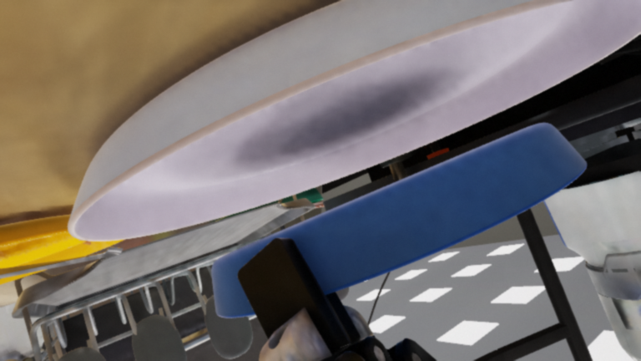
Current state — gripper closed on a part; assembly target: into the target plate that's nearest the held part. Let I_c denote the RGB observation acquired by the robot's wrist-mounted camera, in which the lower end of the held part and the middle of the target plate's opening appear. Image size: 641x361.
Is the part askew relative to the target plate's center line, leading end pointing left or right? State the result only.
left
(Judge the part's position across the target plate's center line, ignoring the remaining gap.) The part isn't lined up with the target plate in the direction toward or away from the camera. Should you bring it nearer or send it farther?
Nearer
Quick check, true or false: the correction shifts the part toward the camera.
True
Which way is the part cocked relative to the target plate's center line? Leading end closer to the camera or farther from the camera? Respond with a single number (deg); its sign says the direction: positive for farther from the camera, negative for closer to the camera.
-0.7
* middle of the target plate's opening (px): (355, 151)
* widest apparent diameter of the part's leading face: 359 px
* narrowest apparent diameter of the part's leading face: 3 px
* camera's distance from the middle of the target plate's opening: 19.6 cm
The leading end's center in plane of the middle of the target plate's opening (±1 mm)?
no
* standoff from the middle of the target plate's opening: 21.5 mm
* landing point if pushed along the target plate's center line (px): (356, 154)
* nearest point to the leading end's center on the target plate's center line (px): (370, 192)
